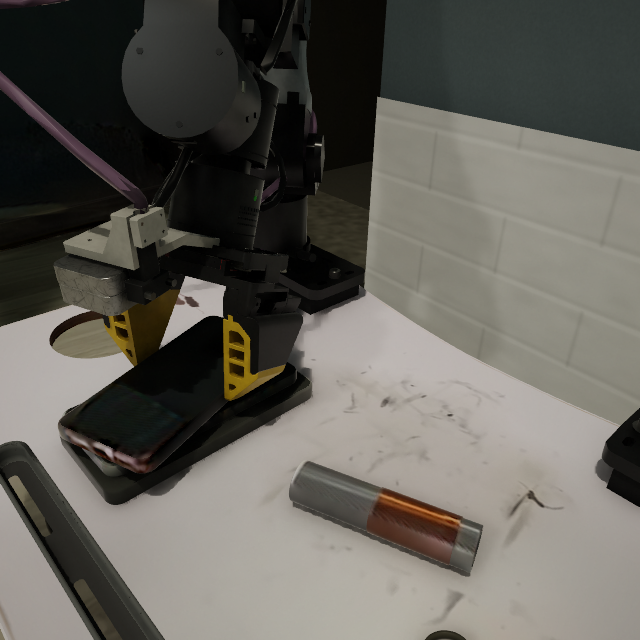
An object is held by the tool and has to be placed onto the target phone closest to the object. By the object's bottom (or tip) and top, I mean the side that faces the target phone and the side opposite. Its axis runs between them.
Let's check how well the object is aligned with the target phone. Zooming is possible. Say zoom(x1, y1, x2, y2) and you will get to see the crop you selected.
zoom(0, 160, 390, 550)
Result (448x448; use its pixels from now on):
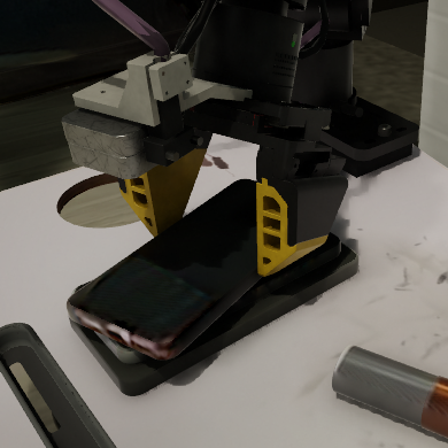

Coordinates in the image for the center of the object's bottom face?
(212, 260)

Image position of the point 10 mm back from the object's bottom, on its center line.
(210, 246)

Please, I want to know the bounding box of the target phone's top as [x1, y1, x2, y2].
[65, 197, 346, 357]

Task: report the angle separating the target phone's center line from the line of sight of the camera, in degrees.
54°

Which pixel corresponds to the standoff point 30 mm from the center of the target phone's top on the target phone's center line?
(209, 222)

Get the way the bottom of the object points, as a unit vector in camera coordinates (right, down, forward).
[-0.02, 0.87, 0.49]

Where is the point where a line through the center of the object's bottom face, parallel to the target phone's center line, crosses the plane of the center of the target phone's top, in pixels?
(212, 264)

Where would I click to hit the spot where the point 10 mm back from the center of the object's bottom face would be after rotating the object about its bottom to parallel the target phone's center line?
(210, 246)

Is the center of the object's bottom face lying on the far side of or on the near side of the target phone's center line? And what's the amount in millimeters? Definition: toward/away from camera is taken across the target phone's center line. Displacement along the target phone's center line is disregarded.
Near side, 0.3 mm

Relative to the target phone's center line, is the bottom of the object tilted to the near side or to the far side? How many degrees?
Near side, 1°

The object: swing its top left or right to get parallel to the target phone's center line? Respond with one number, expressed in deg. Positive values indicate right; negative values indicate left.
0

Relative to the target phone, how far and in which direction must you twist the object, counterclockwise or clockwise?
Twist it 19° clockwise.

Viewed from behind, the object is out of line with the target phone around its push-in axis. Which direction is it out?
Counterclockwise

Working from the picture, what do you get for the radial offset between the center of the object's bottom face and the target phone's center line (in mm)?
0.7 mm
